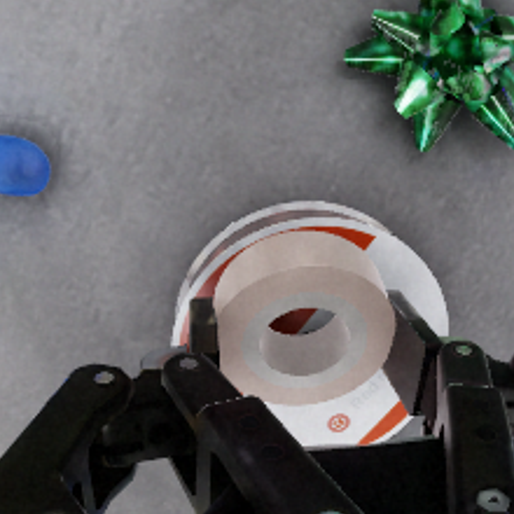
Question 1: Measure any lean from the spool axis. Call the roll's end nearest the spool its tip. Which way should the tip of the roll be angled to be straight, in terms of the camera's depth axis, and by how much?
Away from the camera, 14°
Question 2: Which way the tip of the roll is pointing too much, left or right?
It points too much to the right.
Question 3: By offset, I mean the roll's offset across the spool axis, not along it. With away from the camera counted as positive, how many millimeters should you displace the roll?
25.5 mm
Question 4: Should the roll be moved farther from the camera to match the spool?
Yes
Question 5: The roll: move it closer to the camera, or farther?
Farther
